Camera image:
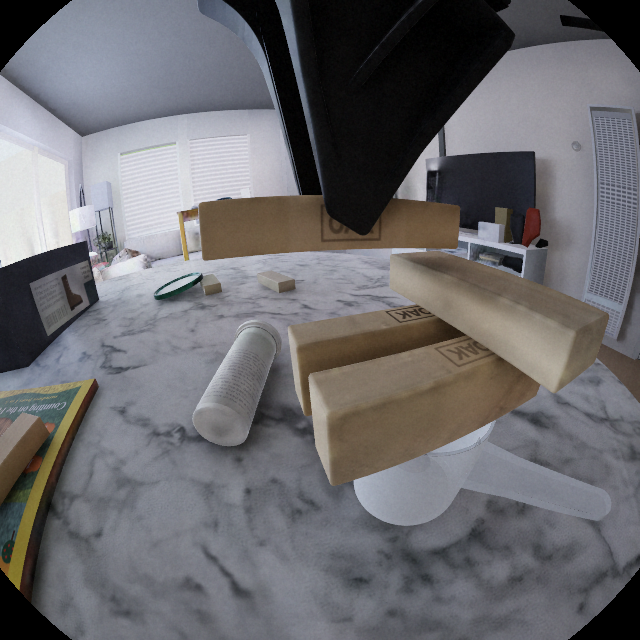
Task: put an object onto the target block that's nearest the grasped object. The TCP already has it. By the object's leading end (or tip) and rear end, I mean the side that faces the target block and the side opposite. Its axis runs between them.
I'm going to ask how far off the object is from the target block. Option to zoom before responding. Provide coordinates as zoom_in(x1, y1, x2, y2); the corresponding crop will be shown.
zoom_in(130, 110, 480, 460)
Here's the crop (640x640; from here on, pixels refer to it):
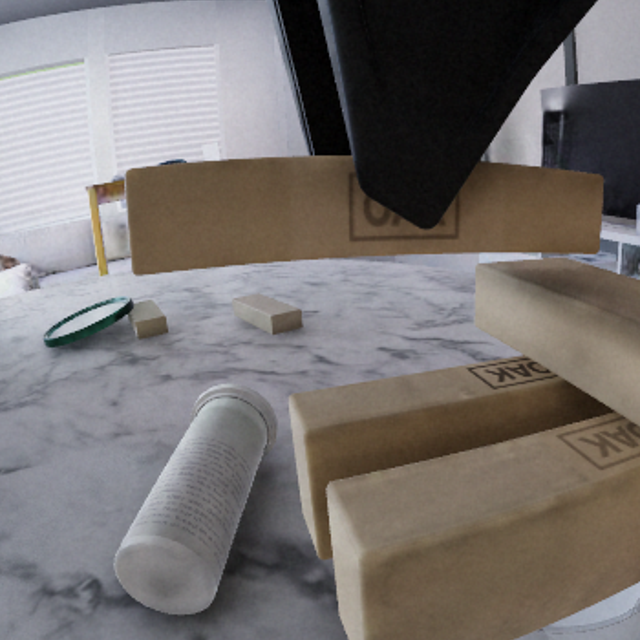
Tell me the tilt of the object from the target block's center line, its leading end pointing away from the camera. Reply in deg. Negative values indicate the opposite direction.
-2
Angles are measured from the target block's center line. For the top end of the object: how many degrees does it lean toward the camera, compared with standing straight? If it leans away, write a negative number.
-2°
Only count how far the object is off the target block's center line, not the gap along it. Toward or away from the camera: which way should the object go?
Toward the camera
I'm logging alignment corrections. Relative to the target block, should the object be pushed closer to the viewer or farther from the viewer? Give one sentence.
It should be pushed closer to the viewer.
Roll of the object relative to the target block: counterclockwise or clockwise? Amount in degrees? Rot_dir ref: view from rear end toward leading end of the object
0°
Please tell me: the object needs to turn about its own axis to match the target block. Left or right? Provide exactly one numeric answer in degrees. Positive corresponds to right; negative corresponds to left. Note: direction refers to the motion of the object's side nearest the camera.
0
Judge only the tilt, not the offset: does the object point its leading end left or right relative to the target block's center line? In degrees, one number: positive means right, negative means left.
-2
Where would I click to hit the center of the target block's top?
(429, 387)
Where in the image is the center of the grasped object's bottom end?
(377, 246)
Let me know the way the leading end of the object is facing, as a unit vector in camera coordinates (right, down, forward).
[0.02, 0.93, 0.37]
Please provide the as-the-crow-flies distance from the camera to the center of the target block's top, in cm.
8.2 cm
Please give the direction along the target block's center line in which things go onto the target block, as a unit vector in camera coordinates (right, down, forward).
[0.06, 0.92, 0.40]
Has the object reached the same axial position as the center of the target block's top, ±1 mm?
No
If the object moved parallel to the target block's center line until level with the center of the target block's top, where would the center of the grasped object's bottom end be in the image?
(381, 366)
